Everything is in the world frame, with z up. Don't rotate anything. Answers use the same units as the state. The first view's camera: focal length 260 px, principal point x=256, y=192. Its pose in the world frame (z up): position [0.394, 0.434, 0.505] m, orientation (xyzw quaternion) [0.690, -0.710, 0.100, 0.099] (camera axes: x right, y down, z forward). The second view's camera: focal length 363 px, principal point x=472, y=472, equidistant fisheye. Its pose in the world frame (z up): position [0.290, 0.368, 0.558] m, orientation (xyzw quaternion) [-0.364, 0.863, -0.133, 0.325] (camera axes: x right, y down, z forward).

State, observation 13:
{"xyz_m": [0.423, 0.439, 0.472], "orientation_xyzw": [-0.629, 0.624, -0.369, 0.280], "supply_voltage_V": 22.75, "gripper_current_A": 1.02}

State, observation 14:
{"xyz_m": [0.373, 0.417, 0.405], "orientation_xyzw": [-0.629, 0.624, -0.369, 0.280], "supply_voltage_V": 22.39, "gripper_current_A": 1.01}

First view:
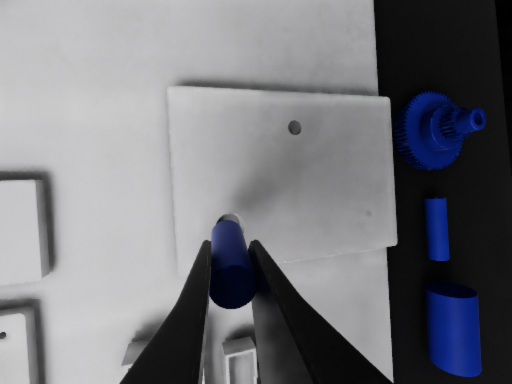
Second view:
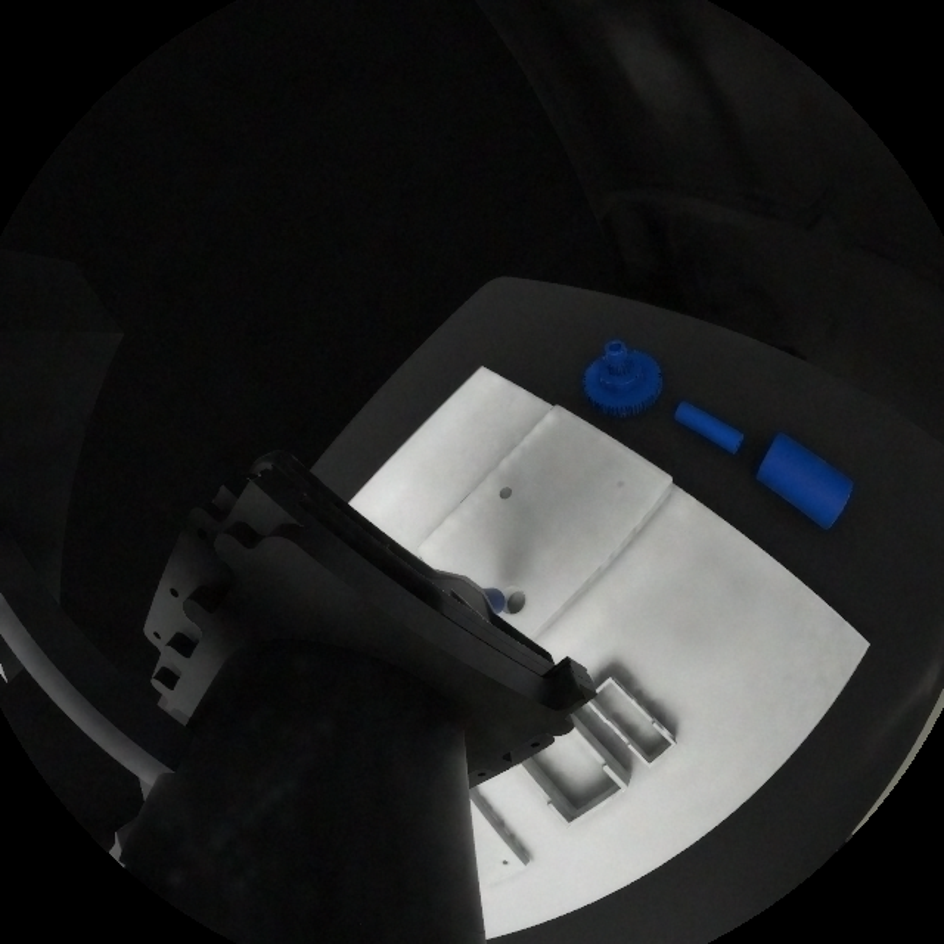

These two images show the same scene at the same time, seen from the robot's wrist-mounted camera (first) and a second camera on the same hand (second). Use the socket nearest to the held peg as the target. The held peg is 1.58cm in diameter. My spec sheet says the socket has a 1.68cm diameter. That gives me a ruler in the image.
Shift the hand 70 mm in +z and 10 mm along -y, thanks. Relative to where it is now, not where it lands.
[0.000, -0.010, 0.070]
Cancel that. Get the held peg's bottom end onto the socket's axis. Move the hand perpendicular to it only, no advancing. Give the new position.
[0.374, 0.412, 0.405]
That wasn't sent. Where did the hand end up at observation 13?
[0.423, 0.439, 0.472]
